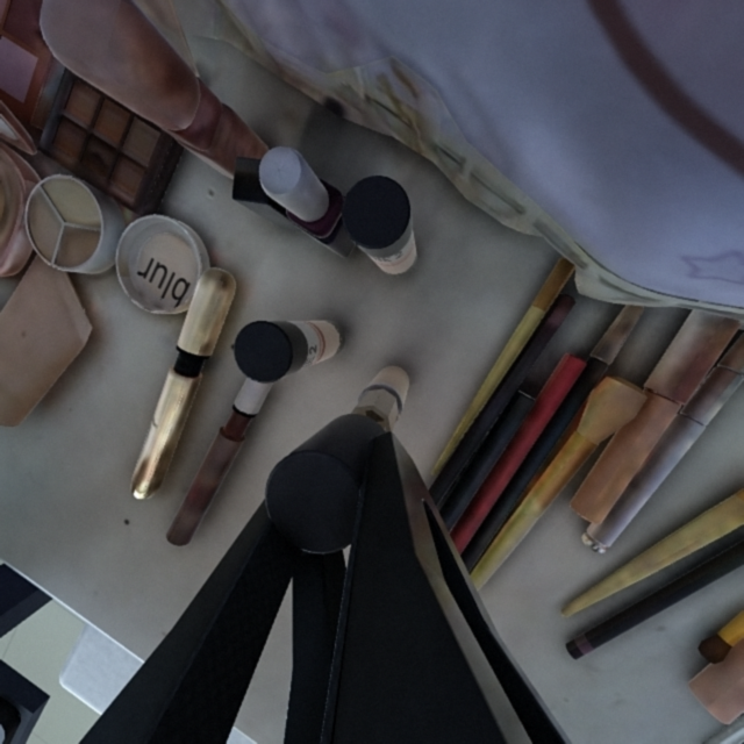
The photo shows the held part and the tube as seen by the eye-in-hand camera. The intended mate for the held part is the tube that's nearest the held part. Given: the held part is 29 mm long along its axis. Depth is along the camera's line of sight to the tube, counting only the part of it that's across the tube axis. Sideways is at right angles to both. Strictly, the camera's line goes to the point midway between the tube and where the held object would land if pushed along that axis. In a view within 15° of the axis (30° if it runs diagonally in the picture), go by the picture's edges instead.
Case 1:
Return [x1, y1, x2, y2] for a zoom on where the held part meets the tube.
[280, 390, 440, 550]
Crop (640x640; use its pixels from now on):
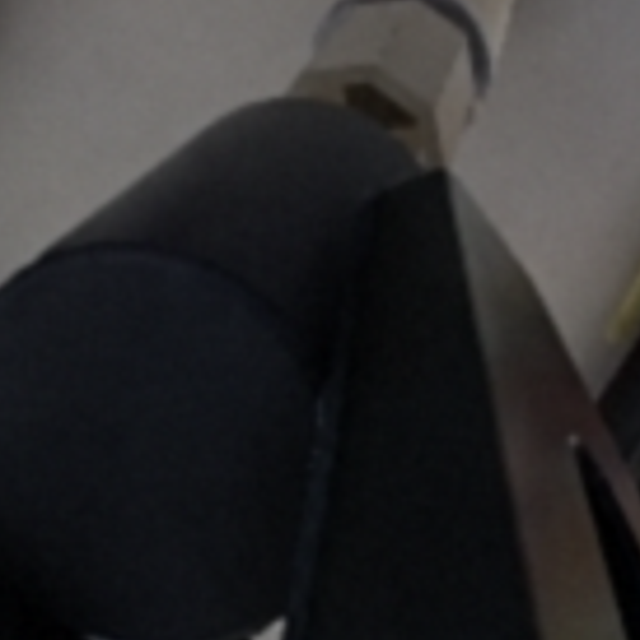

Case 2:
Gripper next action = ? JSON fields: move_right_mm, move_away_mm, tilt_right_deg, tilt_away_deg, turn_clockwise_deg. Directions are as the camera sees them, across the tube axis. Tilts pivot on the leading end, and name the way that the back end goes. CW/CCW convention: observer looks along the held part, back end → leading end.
{"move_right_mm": 0.0, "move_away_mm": -0.1, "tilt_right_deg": 4, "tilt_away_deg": 1, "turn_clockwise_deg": 0}

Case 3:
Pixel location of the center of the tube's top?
(350, 155)

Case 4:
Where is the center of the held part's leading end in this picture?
(303, 240)

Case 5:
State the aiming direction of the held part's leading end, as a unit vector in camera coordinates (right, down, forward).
[0.20, -0.11, 0.97]

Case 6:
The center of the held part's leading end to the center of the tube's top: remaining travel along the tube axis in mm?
17 mm

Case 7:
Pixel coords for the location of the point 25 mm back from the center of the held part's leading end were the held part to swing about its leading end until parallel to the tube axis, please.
(192, 441)

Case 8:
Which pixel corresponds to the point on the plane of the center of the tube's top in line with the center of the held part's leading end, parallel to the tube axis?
(350, 156)
